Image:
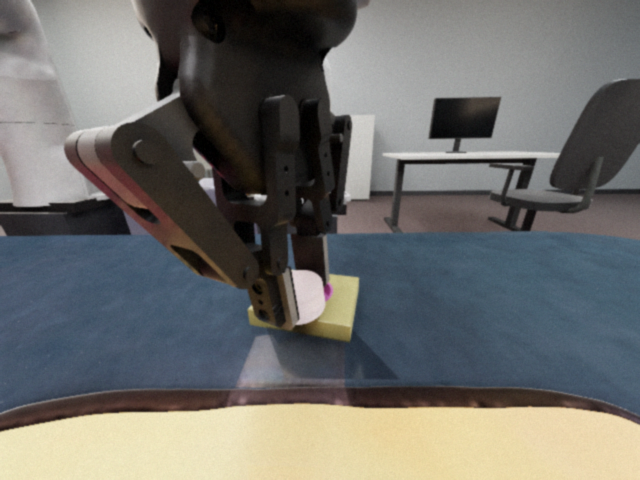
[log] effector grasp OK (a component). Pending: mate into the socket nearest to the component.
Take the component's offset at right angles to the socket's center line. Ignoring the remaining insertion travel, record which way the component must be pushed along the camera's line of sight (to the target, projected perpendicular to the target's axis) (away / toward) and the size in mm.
Away, 21.0 mm

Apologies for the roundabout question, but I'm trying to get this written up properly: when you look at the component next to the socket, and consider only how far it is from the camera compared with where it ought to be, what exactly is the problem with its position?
It's too close to the camera

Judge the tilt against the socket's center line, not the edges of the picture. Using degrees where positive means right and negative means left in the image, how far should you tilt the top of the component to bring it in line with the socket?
5°

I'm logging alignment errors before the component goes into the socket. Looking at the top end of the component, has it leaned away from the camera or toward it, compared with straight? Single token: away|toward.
toward

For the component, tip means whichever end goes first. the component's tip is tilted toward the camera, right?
no

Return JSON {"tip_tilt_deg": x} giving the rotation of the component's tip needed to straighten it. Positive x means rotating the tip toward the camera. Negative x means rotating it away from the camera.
{"tip_tilt_deg": 3}

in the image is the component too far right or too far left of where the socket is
too far left

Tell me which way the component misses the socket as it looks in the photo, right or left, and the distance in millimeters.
Left, 5.0 millimeters

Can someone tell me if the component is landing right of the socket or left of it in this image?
It's landing left of it.
